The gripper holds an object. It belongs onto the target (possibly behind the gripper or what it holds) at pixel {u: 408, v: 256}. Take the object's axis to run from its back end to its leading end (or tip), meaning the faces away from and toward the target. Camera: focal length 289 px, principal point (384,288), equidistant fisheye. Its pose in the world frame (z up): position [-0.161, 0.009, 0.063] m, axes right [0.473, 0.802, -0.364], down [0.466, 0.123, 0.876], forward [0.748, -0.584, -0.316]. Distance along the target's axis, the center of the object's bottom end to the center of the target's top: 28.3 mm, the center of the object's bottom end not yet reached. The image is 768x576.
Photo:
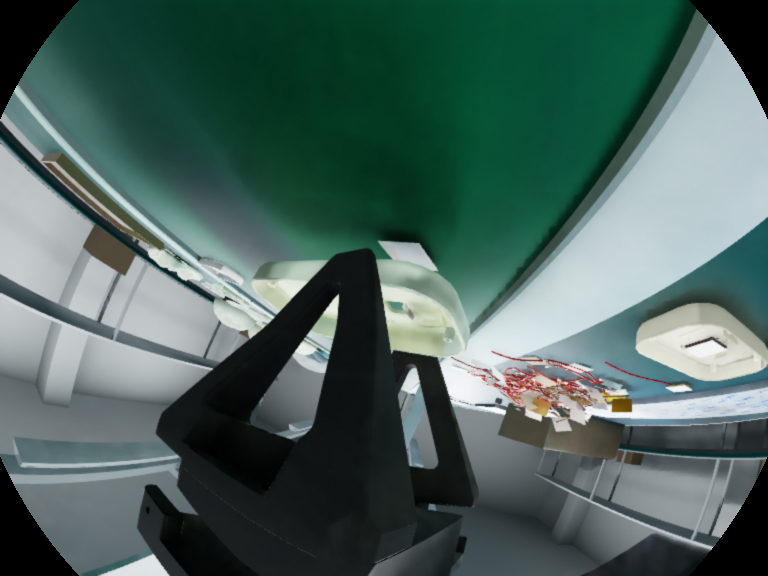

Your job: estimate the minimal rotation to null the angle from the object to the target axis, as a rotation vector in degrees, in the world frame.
[6, 6, 0]
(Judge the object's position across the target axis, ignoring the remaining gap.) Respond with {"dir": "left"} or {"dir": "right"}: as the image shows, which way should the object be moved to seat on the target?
{"dir": "right"}
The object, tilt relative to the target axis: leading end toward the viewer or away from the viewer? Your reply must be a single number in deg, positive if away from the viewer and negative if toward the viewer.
8.7
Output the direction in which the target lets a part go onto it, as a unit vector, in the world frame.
[0.00, 0.00, -1.00]
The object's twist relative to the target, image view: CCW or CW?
CW
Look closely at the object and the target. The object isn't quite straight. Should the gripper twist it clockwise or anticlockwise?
anticlockwise
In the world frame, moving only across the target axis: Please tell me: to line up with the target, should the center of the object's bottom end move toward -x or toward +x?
+x
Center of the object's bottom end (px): (354,296)
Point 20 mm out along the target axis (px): (393,294)
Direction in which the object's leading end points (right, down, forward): [0.33, -0.83, 0.46]
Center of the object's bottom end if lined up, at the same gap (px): (386,311)
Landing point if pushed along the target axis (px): (378,242)
